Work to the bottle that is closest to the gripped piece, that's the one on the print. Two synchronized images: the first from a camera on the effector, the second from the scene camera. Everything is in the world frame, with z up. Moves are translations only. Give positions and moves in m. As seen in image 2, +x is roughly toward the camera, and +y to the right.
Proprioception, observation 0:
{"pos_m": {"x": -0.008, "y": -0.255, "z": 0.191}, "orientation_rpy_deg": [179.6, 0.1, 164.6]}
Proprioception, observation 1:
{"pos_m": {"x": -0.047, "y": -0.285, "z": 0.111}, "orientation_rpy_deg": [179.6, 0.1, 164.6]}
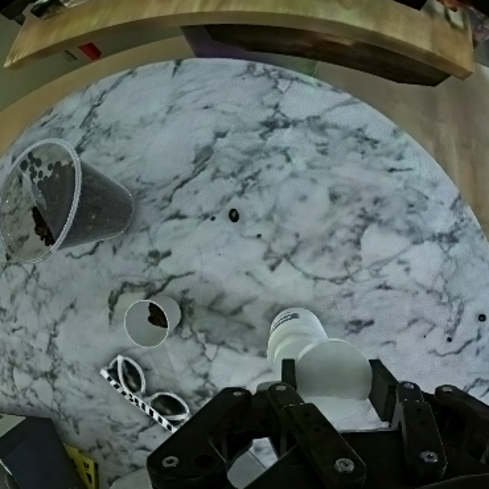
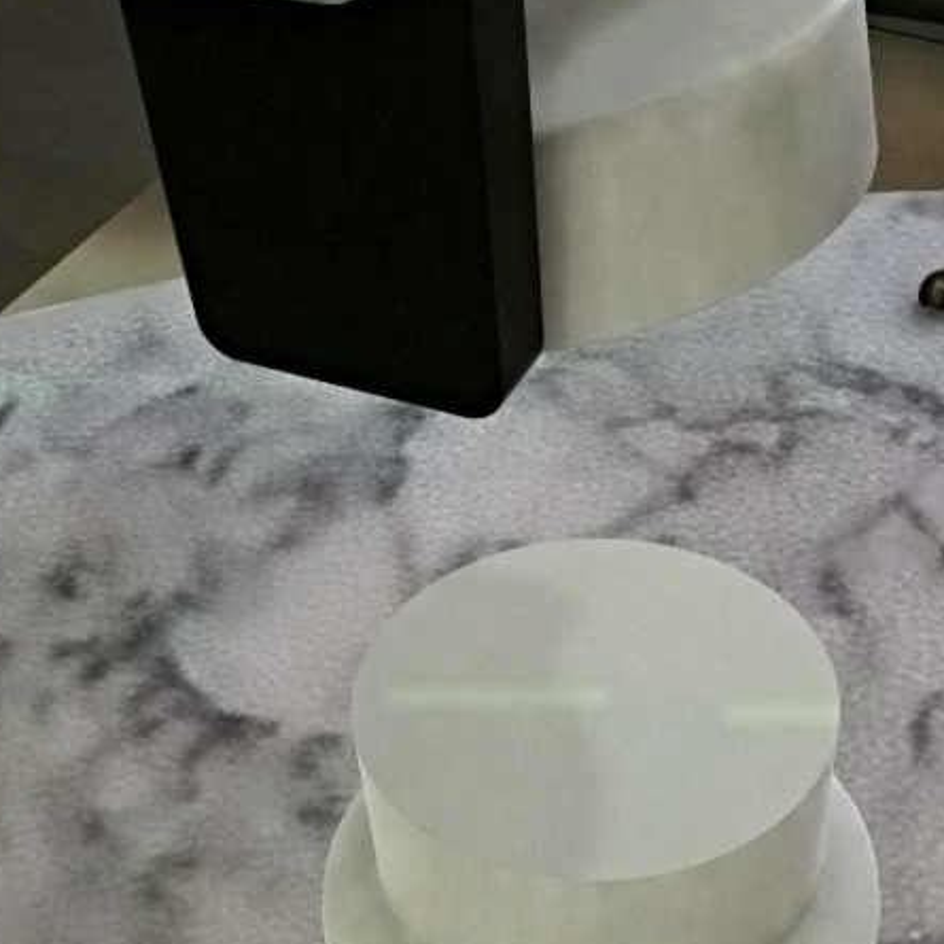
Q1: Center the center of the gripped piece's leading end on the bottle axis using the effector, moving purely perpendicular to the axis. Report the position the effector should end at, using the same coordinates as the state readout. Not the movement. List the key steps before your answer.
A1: Now at {"x": -0.047, "y": -0.285, "z": 0.111}
Move by {"x": 0.016, "y": 0.004, "z": 0.000}
x: -0.047 + 0.016 = -0.031
y: -0.285 + 0.004 = -0.281
z: 0.111 + 0.000 = 0.111
=> {"x": -0.031, "y": -0.281, "z": 0.111}
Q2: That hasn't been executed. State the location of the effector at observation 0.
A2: {"x": -0.008, "y": -0.255, "z": 0.191}
